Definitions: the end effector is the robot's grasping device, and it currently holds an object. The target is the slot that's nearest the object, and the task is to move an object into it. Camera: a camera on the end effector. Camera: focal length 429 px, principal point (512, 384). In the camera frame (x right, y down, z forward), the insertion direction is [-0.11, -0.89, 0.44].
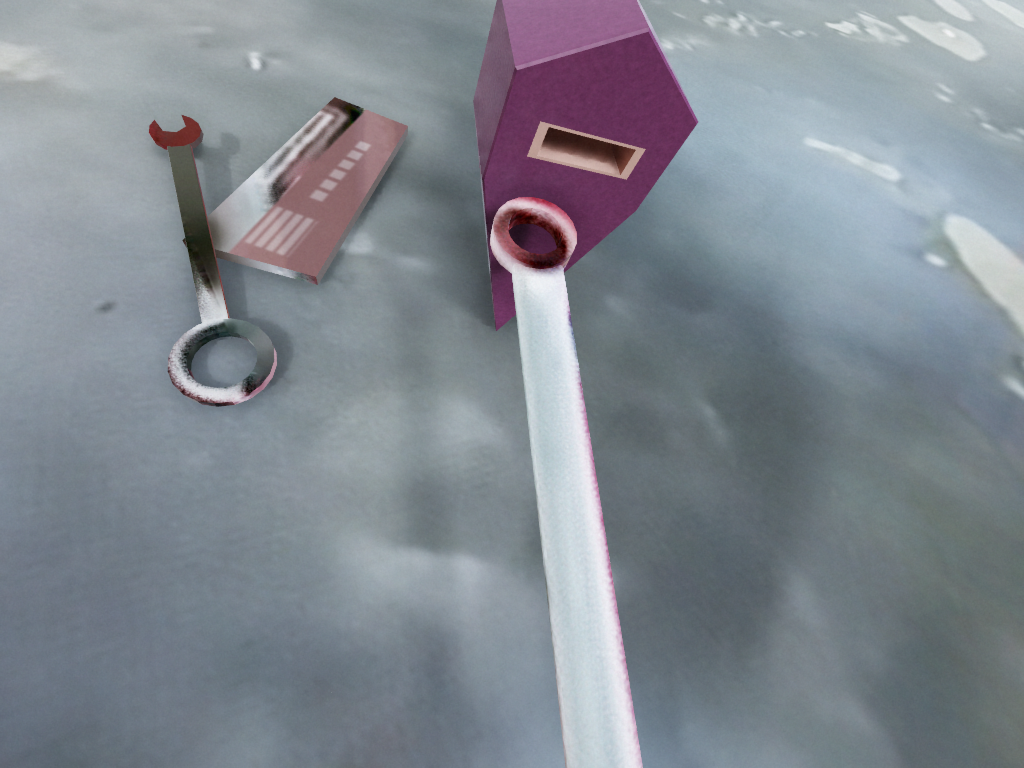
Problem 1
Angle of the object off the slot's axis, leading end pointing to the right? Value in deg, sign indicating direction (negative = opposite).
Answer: 2

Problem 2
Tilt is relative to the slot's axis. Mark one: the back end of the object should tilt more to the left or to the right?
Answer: right

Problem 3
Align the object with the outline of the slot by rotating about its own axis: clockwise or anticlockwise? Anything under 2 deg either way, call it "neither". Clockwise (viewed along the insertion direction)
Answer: Clockwise

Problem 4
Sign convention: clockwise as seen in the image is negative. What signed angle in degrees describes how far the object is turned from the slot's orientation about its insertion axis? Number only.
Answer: 8

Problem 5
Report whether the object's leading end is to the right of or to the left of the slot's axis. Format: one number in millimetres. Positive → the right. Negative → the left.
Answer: -18.4

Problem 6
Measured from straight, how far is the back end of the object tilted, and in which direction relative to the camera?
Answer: 5°, away from the camera

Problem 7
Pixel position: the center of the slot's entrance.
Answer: (586, 152)

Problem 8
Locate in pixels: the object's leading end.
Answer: (528, 204)

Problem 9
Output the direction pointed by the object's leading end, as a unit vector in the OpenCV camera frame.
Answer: [-0.10, -0.93, 0.35]

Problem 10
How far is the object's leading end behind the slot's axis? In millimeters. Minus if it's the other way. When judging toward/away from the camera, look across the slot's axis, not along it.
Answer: 8.4

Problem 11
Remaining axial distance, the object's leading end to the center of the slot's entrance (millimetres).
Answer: 2.6 mm

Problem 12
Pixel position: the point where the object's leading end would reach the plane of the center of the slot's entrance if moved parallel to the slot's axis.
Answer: (527, 198)

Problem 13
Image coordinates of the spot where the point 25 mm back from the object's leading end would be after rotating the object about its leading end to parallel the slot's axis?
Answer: (540, 272)
